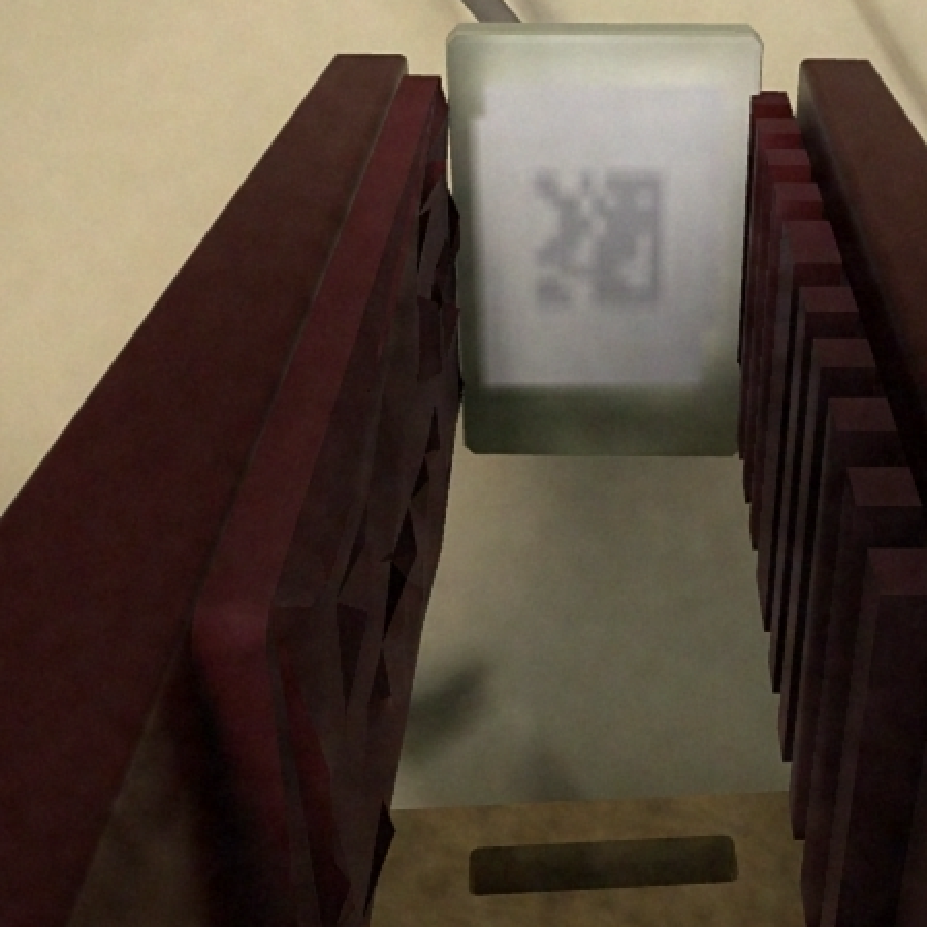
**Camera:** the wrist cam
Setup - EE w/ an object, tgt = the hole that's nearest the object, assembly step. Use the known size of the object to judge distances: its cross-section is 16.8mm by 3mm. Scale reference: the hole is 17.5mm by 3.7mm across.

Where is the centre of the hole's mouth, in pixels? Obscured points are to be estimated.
[603, 864]
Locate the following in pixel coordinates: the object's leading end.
[603, 448]
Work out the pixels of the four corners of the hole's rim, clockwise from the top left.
[469, 847], [732, 834], [740, 881], [467, 896]
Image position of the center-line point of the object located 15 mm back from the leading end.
[605, 218]
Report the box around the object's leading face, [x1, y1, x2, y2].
[463, 435, 742, 462]
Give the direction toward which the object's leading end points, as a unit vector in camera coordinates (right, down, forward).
[-0.02, 0.91, 0.42]
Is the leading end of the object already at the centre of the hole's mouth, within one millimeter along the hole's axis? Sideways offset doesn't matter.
no
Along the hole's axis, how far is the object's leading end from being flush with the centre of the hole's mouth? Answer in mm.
27 mm
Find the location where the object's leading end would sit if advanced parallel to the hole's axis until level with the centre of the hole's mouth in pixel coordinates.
[603, 765]
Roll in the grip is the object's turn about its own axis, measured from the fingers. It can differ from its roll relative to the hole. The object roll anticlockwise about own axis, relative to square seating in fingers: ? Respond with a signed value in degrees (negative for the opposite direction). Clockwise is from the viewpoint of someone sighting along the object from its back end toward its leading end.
1
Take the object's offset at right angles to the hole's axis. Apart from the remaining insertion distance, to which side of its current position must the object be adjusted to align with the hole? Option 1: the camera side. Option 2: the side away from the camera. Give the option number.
1
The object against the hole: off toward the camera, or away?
away
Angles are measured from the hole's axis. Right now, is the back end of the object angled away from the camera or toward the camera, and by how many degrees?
Away from the camera, 4 degrees
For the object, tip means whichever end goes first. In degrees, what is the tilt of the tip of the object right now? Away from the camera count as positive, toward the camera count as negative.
-4°
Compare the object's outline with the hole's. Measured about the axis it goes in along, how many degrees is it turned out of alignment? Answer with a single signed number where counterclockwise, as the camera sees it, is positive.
-2 degrees
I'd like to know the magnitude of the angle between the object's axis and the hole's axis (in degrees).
4
